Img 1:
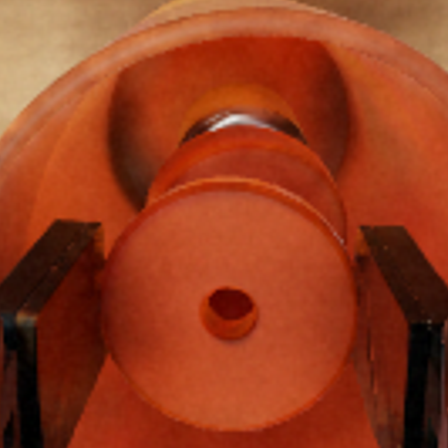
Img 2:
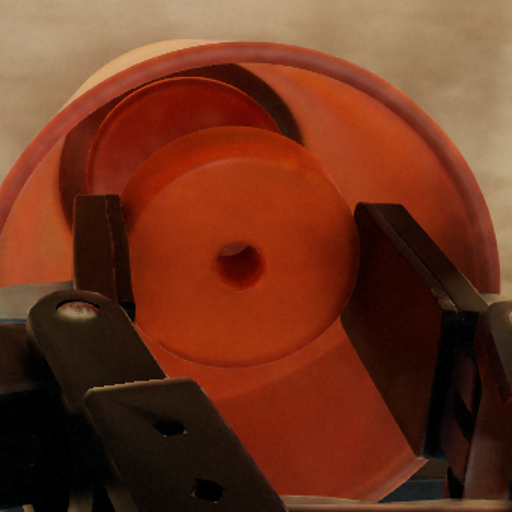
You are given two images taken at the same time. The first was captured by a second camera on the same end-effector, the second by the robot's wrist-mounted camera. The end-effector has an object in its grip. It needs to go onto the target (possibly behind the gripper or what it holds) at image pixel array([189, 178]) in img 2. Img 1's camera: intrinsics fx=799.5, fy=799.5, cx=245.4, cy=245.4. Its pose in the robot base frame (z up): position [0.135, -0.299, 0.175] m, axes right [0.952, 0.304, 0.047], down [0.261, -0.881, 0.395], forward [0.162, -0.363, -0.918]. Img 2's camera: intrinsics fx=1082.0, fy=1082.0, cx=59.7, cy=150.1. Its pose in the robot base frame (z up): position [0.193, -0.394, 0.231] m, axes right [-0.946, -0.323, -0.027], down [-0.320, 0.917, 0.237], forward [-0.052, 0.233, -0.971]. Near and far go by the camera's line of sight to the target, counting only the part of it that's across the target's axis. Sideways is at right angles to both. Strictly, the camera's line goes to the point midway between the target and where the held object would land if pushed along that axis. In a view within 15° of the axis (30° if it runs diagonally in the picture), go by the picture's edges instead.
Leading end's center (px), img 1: (232, 296)
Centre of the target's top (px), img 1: (248, 239)
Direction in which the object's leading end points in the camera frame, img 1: [0.00, -0.28, 0.96]
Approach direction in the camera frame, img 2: [0.03, -0.24, 0.97]
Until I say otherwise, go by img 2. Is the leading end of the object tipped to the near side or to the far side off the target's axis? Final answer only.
Near side
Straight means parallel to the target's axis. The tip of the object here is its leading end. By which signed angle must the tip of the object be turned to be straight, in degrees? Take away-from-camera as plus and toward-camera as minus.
+8°
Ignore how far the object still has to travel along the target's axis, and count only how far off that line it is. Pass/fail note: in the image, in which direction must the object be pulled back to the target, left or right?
Left
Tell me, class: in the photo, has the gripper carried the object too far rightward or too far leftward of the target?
It has carried it too far rightward.
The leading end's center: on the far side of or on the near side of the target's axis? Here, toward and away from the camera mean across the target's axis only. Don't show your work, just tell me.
Far side
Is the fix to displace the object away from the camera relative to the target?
No
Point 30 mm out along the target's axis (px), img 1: (258, 317)
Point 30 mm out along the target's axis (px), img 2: (206, 228)
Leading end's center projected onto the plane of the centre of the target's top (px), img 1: (227, 229)
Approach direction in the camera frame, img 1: [-0.05, -0.39, 0.92]
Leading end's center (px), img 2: (227, 234)
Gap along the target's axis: 26.7 mm
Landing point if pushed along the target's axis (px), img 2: (209, 189)
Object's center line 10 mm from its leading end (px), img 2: (238, 263)
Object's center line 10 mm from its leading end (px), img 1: (230, 320)
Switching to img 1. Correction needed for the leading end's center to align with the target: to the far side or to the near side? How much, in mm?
Far side, 2.4 mm
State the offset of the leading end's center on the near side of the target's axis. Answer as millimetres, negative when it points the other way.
2.4
